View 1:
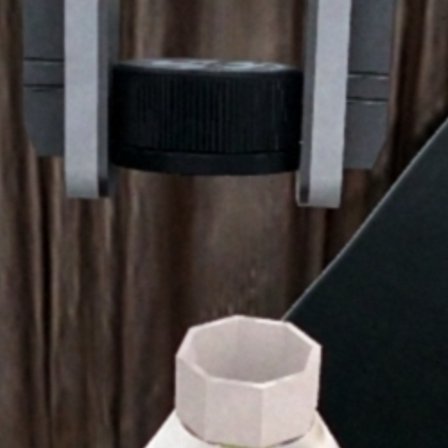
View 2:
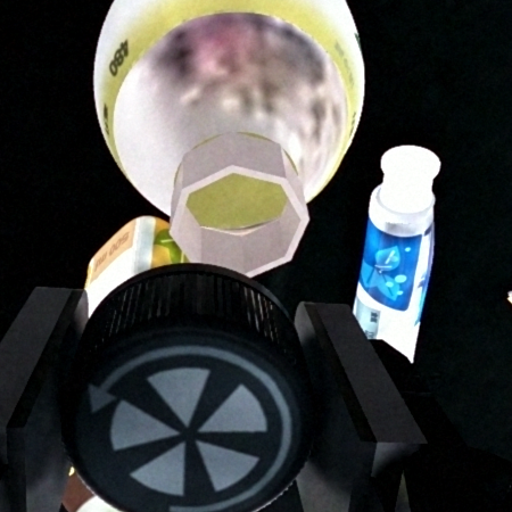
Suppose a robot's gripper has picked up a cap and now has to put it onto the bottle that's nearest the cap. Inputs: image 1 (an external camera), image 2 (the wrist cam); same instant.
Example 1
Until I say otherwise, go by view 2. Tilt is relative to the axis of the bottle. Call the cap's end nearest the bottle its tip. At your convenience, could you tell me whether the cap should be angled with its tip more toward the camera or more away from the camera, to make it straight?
Toward
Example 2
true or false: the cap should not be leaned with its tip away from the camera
true
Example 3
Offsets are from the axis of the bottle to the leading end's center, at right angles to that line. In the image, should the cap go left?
No
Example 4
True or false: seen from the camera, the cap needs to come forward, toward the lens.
False
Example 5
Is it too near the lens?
Yes
